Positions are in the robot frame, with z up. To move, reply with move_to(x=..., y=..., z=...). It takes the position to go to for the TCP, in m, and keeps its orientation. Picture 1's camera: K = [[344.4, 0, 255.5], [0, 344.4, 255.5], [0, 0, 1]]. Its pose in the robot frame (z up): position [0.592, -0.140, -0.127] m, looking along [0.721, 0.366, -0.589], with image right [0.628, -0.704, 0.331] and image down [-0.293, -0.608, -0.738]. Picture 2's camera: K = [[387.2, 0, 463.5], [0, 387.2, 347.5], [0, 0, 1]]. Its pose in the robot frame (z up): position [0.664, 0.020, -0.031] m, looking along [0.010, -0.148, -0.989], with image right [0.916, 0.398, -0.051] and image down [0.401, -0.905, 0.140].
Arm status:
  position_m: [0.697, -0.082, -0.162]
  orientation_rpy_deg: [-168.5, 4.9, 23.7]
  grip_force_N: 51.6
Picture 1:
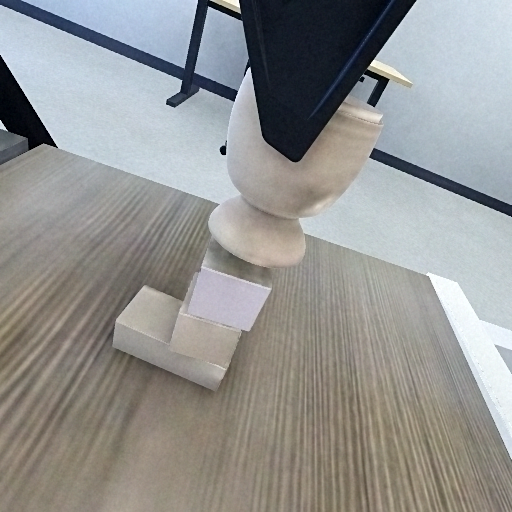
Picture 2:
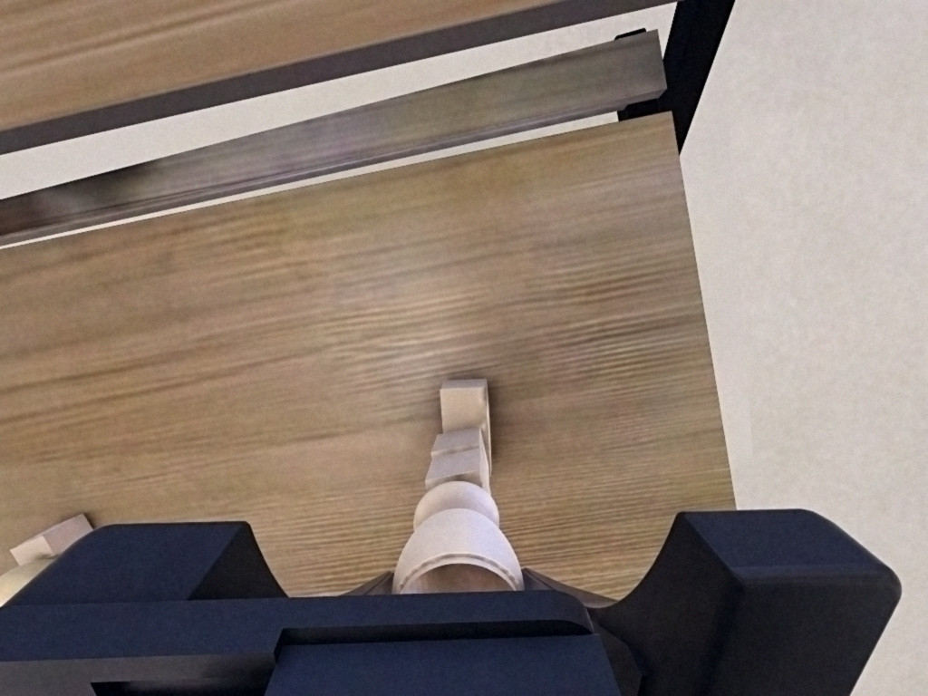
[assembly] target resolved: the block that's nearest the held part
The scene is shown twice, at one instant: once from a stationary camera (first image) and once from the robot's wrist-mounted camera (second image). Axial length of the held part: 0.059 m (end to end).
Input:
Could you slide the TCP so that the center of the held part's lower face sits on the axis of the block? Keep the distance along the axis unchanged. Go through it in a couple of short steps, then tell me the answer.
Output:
Now at [0.697, -0.082, -0.162]
Move by [-0.001, 0.002, 0.000]
x: 0.697 - 0.001 = 0.696
y: -0.082 + 0.002 = -0.080
z: -0.162 + 0.000 = -0.162
=> move_to(x=0.696, y=-0.080, z=-0.162)
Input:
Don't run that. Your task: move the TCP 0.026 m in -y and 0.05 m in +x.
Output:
move_to(x=0.747, y=-0.108, z=-0.162)
